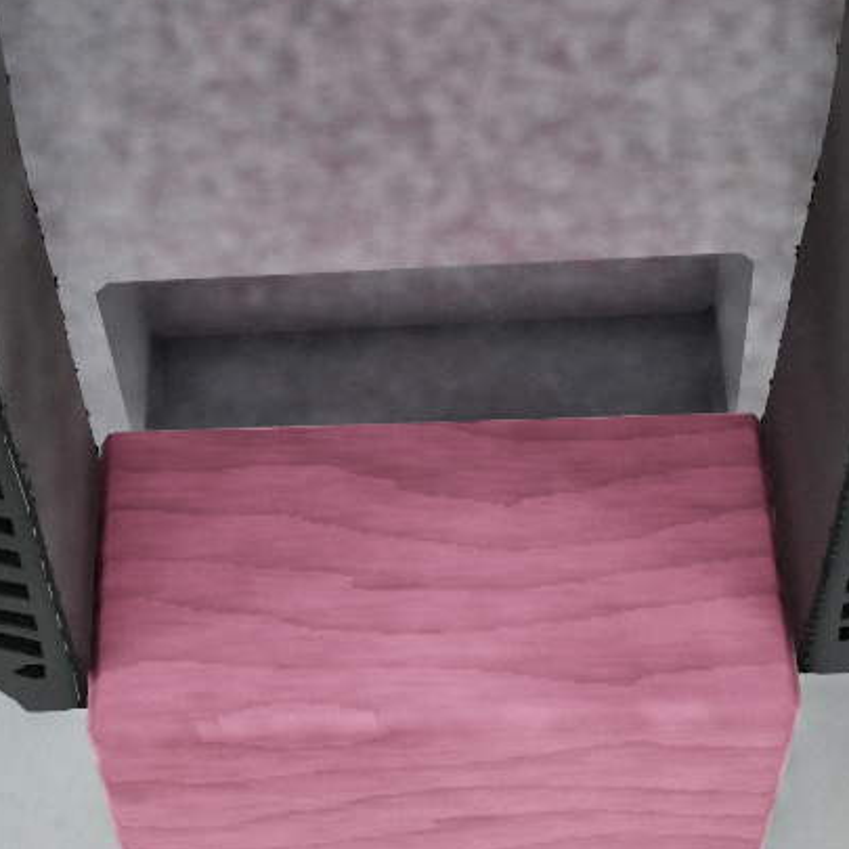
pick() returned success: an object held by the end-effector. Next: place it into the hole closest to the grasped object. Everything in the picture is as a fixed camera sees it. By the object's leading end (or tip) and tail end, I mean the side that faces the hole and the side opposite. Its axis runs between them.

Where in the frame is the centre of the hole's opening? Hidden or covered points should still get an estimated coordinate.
(431, 374)

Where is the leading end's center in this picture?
(433, 510)

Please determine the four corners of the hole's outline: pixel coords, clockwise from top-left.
(92, 283), (755, 251), (731, 455), (144, 483)

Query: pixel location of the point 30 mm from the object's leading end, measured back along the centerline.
(444, 772)

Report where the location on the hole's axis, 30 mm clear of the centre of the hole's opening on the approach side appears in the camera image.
(440, 621)

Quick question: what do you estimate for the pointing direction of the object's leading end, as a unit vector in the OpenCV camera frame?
[-0.04, -0.83, 0.56]

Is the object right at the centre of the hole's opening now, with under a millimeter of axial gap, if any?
No

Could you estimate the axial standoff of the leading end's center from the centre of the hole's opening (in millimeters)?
14 mm

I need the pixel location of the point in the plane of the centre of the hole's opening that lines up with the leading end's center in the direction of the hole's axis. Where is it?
(429, 396)

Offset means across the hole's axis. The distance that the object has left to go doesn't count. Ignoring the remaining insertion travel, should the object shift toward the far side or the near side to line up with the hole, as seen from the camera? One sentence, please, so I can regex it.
It should shift toward the near side.

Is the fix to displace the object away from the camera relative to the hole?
No

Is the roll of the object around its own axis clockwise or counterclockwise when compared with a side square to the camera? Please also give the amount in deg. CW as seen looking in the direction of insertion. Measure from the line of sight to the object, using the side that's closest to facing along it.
Clockwise, 1 deg

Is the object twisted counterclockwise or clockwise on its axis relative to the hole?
Clockwise

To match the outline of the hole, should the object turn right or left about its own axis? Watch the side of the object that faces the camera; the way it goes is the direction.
Left
